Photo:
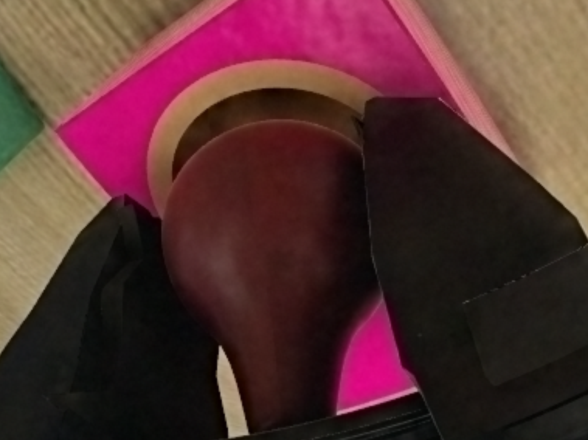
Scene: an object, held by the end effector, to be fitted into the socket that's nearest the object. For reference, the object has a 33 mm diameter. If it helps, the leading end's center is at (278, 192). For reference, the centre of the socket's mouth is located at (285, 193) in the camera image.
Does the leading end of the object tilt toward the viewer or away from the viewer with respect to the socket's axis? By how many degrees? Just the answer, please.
Toward, 6°
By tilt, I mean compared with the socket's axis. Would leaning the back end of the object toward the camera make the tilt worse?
No
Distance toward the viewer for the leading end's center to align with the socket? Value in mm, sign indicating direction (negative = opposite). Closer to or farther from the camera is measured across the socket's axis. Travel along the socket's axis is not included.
-3
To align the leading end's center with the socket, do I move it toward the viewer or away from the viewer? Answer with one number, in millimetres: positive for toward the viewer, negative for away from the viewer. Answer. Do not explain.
-3
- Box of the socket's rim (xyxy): [172, 87, 403, 277]
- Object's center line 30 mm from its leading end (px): (288, 365)
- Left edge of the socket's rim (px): (172, 165)
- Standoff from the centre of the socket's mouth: 4 mm
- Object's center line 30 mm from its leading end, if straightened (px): (239, 343)
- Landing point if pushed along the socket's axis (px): (282, 176)
